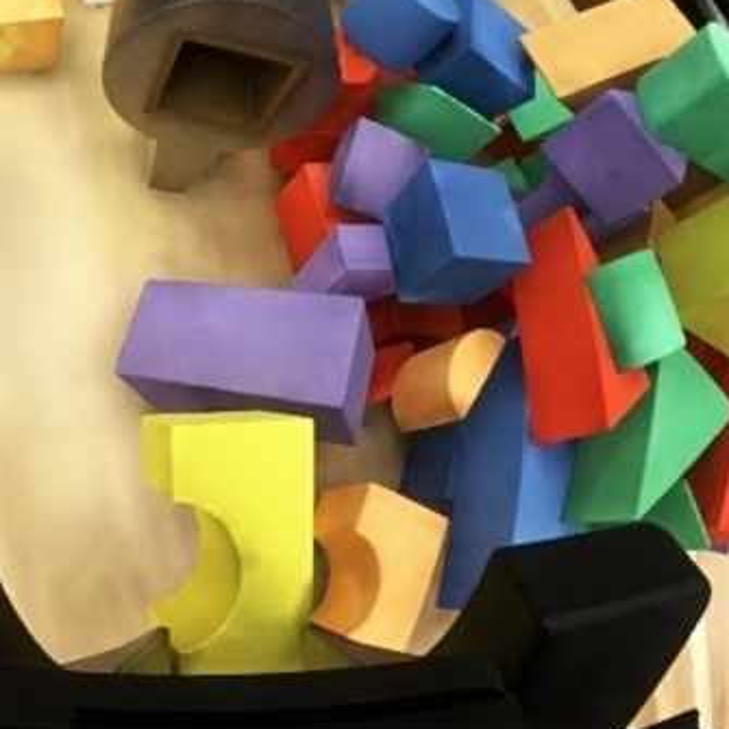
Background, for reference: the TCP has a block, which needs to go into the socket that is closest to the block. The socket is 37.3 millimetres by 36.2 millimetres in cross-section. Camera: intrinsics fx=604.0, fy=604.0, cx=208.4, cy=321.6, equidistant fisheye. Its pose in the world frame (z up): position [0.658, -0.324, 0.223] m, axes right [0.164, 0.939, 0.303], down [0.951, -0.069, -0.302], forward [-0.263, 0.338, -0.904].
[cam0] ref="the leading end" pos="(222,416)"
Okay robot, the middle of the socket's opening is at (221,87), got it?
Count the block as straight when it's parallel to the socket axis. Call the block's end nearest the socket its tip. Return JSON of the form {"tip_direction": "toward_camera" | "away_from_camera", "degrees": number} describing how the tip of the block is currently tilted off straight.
{"tip_direction": "toward_camera", "degrees": 14}

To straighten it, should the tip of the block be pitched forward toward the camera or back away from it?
The tip should be pitched back away from the camera.

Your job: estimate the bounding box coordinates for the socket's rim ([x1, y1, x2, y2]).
[155, 39, 294, 127]

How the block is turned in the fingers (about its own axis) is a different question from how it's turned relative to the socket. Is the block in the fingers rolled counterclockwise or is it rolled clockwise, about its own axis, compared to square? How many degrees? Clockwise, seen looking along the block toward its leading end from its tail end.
19° clockwise

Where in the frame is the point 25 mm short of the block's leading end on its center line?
(224,509)

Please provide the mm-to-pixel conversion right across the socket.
3.0

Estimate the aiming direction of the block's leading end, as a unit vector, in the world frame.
[-0.97, 0.08, 0.22]

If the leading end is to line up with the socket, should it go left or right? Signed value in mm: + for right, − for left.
0.5

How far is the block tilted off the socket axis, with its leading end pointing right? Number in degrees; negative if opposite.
-1

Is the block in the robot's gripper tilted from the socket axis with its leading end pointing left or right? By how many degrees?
1° left

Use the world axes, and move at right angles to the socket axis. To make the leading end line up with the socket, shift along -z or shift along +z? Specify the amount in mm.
0.2 mm -z

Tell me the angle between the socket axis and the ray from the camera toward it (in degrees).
49

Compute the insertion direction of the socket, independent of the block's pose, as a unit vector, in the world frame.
[-0.98, 0.17, 0.00]

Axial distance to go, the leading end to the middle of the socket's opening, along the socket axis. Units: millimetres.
109.5 mm

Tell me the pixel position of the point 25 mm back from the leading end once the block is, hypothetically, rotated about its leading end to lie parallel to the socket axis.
(222,511)

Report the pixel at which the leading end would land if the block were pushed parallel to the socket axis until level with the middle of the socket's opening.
(220,86)

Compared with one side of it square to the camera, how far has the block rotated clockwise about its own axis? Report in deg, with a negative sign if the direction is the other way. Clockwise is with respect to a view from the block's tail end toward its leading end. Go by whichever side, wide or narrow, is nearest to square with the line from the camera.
19
